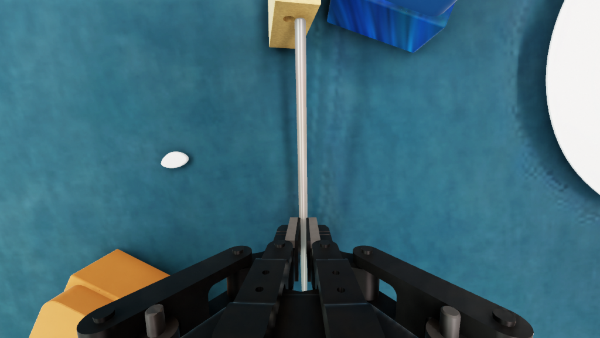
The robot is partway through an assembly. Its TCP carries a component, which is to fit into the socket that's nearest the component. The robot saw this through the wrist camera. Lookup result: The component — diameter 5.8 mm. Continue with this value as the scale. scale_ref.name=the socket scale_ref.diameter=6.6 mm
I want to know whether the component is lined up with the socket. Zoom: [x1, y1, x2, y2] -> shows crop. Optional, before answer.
[260, 0, 370, 110]
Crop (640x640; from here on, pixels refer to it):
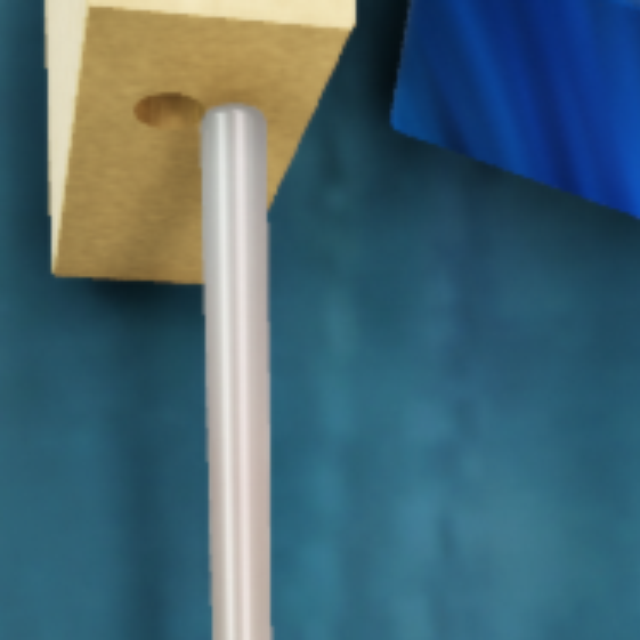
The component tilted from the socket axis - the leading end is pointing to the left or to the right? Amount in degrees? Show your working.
Leading end at x=233, y=111
30 mm back along its center line: x=239, y=469
If it were straight, that would be at x=236, y=461
The difference has a component of 3.5 px to the right
At about 10.75 px/mm, that's 3.5 / 10.75 = 0.3 mm
Its tail end leans asin(0.3 / 30) = 1° that way, so its leading end points to the left
Final answer: left, 1 degree
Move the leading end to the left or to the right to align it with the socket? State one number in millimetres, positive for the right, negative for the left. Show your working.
Leading end at x=233, y=111, socket at x=169, y=111
Gap along the axis ≈ 2.0 mm
Pushed straight in, it lands at x=233, y=87
Its miss has a component of 63.7 px to the right
Scale that way ≈ 11.07 px/mm
Offset = 63.7 / 11.07 = 5.8 mm
Final answer: -5.8
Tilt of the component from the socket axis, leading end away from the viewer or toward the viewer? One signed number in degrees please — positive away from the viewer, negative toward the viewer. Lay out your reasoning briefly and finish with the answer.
If it were straight, the component would be seen about 65° from end-on
It's seen about 73° from end-on
Its tail end leans 73 - 65 = 8° away from the viewer, so its leading end points toward the viewer
Final answer: -8
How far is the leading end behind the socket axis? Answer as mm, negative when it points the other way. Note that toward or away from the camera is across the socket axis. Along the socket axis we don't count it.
-4.2
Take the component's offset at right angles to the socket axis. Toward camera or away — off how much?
4.2 mm toward the camera.
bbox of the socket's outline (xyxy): [133, 92, 206, 129]
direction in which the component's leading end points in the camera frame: [-0.02, -0.97, -0.25]
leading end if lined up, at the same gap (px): x=169, y=135
